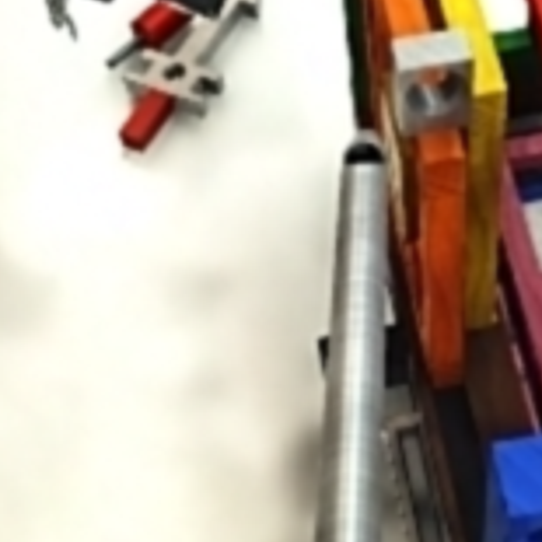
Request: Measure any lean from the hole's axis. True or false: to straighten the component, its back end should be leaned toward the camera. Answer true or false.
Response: false
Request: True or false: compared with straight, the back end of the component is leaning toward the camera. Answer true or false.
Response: true
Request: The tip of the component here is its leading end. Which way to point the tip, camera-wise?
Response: Toward the camera.
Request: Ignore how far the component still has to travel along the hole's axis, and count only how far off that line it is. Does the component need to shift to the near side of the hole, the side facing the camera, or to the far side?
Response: far
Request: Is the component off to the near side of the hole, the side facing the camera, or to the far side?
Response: near
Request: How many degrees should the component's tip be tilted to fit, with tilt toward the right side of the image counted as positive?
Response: -7°
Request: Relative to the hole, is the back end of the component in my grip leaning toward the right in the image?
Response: No
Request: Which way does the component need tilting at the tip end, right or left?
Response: Left
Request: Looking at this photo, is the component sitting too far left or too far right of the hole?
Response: It's sitting too far left.
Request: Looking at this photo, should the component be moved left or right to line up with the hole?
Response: It should be moved right.
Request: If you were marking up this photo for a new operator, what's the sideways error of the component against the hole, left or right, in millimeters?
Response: Left, 14.1 mm
